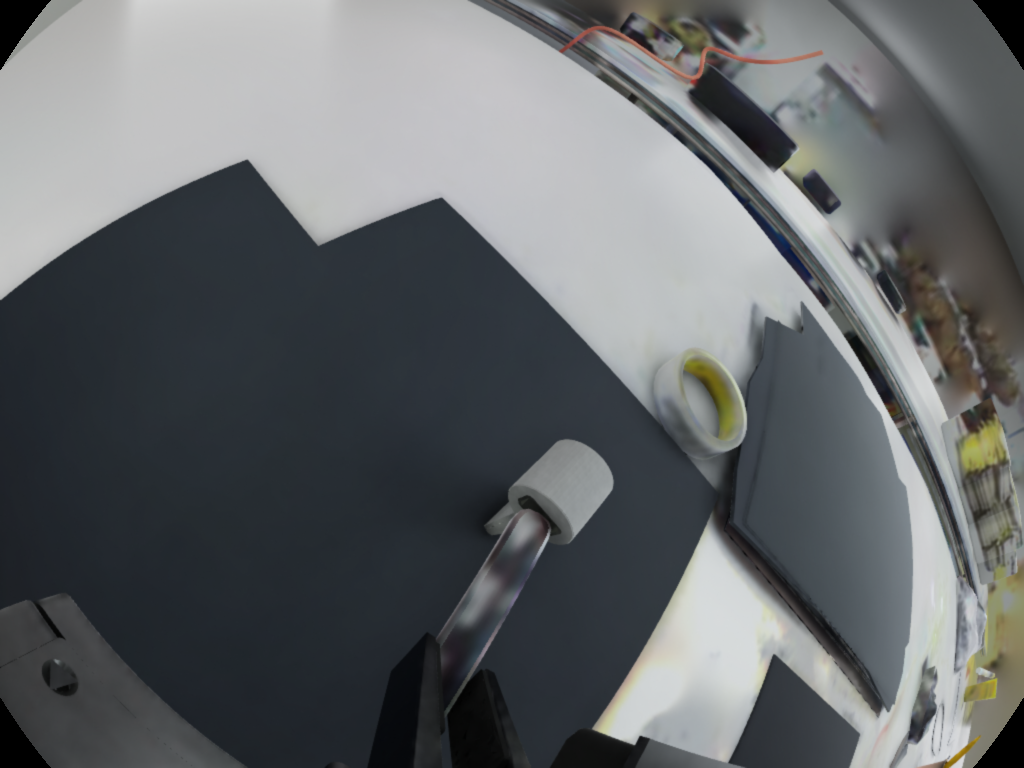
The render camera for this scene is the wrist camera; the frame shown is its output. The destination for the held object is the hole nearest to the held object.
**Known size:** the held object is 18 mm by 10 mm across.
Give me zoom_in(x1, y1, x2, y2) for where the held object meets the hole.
zoom_in(430, 460, 610, 640)
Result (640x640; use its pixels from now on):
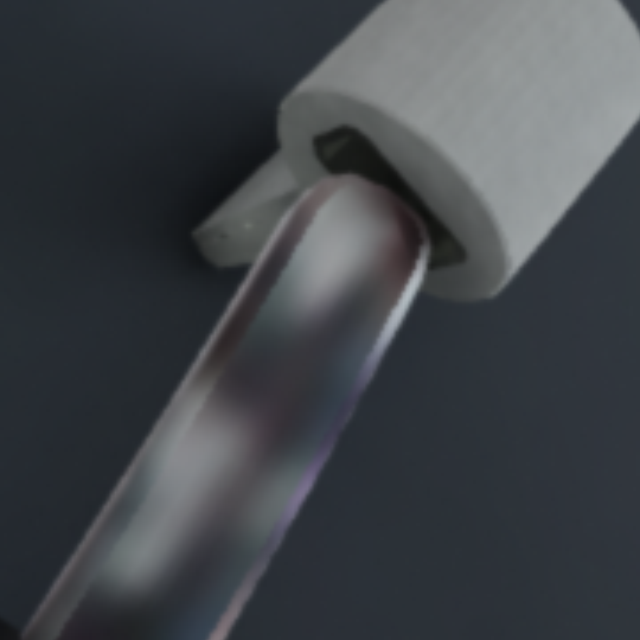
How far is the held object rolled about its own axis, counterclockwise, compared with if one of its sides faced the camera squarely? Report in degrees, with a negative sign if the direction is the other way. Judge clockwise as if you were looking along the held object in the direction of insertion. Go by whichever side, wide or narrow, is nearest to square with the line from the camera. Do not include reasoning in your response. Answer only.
-12
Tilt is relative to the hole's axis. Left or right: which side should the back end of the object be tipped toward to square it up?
Left
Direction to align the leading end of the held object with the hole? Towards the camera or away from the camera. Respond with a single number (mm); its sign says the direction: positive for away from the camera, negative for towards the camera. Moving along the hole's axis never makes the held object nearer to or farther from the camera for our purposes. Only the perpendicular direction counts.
1.2
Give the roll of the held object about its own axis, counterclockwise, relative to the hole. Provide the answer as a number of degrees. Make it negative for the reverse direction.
9
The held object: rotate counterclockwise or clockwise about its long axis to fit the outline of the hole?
clockwise
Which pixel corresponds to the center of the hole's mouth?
(387,200)
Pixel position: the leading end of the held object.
(380,198)
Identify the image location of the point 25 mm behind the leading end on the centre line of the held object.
(289,359)
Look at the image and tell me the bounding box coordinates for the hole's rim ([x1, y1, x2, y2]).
[323, 136, 454, 260]
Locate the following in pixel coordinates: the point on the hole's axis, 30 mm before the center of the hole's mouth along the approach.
(231,363)
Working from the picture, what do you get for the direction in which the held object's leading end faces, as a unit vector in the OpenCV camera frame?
[0.46, -0.60, 0.65]
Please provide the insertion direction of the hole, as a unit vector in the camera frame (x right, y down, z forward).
[0.64, -0.49, 0.59]
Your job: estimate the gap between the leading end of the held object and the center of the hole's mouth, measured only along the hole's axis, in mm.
1.0
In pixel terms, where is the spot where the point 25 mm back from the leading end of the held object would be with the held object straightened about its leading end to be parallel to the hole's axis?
(251,333)
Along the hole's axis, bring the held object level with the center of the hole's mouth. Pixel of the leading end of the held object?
(385,193)
